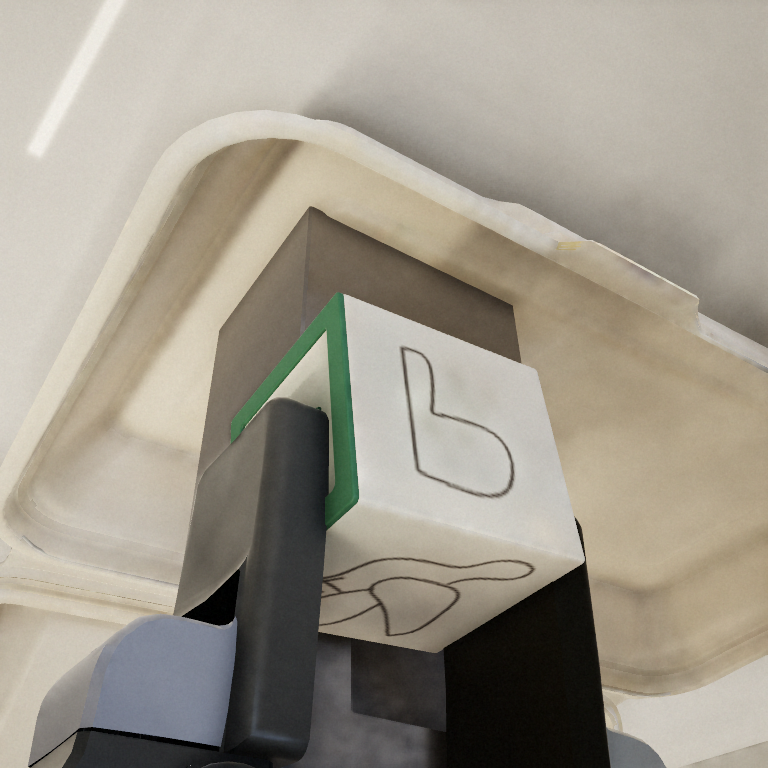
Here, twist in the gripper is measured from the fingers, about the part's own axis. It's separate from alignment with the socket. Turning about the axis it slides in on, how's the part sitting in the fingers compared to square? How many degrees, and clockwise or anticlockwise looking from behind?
4 degrees anticlockwise
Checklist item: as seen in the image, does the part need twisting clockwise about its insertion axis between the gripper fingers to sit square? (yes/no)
Yes
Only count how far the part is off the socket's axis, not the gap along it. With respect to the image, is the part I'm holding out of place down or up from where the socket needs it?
up
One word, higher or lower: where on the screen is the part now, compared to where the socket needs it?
higher
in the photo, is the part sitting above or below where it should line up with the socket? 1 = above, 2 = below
1
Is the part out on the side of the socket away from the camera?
No
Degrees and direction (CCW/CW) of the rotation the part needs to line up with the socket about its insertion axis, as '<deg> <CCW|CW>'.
3 CW
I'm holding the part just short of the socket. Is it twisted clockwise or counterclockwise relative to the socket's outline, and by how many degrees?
Counterclockwise, 3 degrees.
